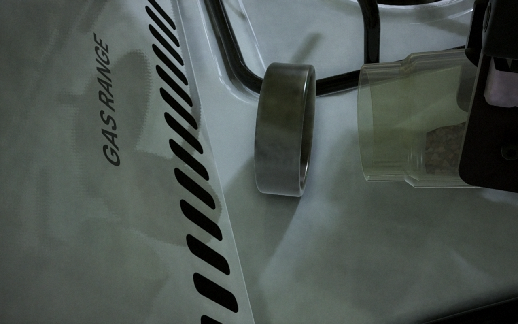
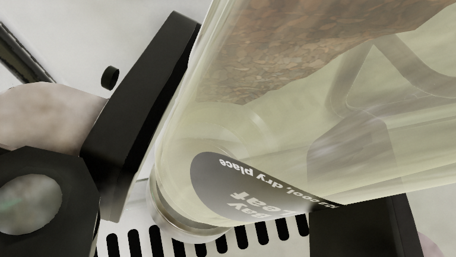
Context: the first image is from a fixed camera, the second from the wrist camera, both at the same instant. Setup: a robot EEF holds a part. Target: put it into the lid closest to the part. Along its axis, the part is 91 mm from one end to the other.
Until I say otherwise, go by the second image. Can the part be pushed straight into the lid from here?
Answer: Not yet. Tilt the part's tail end 2° to the left and 11° toward the top of the picture, pivoting on its leading end. Move the part 3 mm to the right and 3 mm toward the top of the picture. Then guide it straight in.

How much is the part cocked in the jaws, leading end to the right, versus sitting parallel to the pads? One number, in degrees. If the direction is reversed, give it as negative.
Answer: 1

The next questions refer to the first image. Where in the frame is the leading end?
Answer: (365, 123)

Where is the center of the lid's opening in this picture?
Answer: (308, 131)

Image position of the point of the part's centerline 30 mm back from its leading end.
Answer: (464, 118)

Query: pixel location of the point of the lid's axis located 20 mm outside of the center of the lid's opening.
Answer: (369, 136)

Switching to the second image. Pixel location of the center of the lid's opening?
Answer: (203, 181)

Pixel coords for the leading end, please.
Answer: (209, 167)

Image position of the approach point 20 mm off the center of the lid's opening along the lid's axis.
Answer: (218, 158)

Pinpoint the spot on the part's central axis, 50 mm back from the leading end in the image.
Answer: (288, 100)

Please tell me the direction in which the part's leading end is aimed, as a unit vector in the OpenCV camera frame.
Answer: [-0.38, 0.39, 0.84]

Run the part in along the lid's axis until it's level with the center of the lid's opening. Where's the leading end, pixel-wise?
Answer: (195, 187)

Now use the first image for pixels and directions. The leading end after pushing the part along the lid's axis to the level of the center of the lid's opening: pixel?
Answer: (309, 118)

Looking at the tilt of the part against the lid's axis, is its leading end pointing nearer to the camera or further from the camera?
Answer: Further
